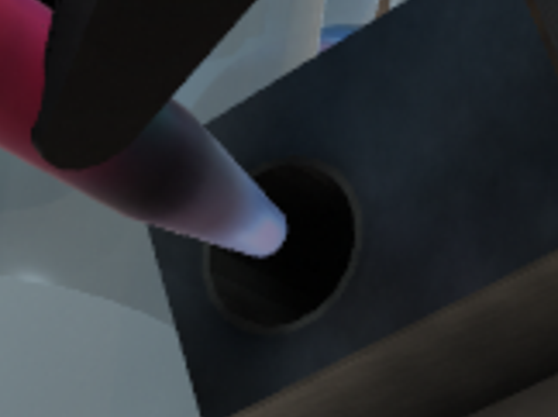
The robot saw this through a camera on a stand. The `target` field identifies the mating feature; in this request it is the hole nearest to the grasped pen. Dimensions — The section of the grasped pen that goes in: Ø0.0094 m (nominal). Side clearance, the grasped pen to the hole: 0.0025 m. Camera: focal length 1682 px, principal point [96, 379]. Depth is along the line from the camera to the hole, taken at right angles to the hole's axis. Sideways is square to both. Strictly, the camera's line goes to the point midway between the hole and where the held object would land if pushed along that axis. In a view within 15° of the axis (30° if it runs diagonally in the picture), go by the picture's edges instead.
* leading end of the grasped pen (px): [264, 232]
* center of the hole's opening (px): [279, 244]
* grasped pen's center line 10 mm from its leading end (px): [204, 194]
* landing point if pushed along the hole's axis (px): [283, 242]
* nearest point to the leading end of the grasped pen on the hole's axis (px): [260, 234]
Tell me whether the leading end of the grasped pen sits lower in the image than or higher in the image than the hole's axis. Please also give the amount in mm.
0 mm
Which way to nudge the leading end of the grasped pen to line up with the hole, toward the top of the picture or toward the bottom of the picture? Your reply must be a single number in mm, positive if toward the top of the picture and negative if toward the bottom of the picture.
0
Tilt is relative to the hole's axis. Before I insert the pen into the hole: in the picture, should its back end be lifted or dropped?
Dropped
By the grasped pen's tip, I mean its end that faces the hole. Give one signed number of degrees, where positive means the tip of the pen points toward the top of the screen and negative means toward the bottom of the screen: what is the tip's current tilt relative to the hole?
-2
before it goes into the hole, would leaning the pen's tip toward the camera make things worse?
no
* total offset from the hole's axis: 0 mm
